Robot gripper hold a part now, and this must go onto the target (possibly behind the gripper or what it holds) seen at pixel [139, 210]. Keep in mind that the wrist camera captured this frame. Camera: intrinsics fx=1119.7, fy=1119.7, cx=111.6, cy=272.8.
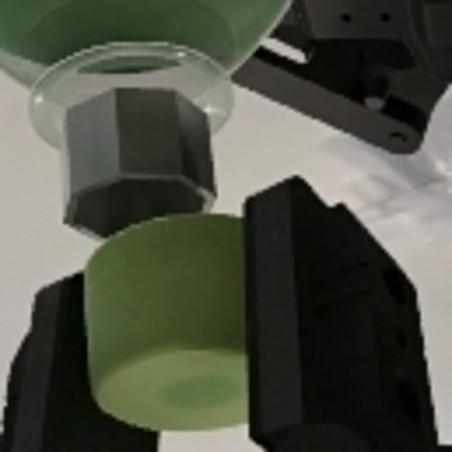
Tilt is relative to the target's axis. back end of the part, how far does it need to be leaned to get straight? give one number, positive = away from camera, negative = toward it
+5°

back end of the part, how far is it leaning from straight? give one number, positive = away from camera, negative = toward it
-5°

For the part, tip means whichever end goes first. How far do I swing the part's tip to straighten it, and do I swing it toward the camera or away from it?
5°, toward the camera

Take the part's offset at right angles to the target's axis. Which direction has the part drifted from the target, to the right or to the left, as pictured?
It has drifted to the right.

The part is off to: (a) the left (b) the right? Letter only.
b

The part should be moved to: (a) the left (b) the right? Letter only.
a

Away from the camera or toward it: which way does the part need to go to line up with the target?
away
